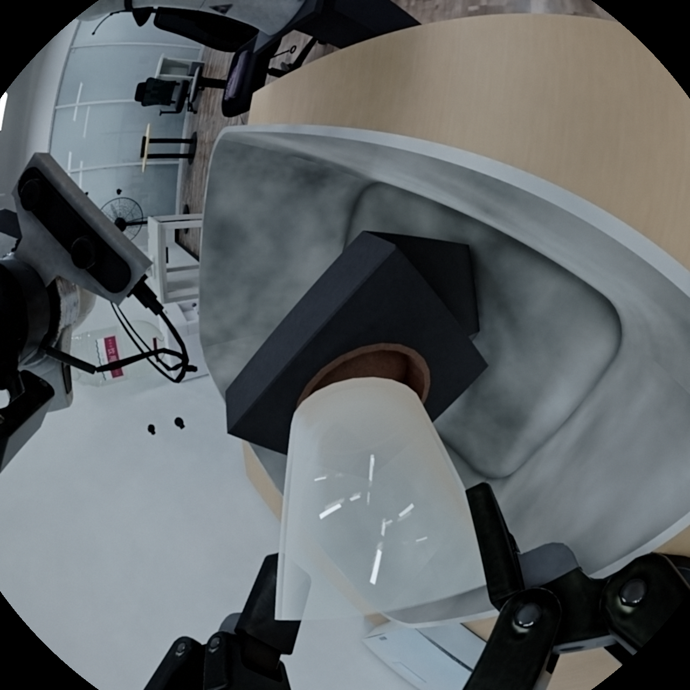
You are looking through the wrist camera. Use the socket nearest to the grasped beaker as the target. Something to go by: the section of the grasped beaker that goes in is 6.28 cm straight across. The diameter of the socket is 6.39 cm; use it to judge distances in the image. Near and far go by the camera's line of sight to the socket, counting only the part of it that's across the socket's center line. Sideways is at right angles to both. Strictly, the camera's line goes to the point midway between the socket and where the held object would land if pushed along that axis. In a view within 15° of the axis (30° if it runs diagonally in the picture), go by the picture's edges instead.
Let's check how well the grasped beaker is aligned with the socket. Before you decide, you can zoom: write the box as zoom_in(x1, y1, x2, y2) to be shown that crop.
zoom_in(130, 210, 560, 640)
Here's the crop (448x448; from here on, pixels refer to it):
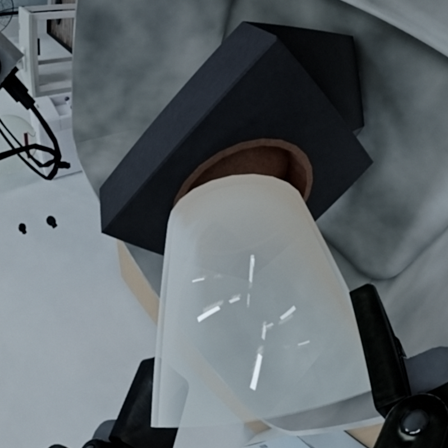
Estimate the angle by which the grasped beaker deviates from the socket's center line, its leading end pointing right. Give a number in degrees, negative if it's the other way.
14
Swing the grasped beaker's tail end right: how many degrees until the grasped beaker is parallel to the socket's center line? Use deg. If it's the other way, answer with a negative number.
14
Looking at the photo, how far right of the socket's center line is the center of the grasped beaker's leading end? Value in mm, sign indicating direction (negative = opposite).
-8
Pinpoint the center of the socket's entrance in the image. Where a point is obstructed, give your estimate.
[247, 205]
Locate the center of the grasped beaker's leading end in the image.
[237, 224]
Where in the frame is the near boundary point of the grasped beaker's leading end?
[211, 180]
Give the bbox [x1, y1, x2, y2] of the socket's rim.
[178, 145, 307, 251]
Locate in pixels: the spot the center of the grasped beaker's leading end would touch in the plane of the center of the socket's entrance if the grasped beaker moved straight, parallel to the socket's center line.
[230, 210]
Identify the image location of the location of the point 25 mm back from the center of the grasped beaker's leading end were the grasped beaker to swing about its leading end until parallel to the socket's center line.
[261, 268]
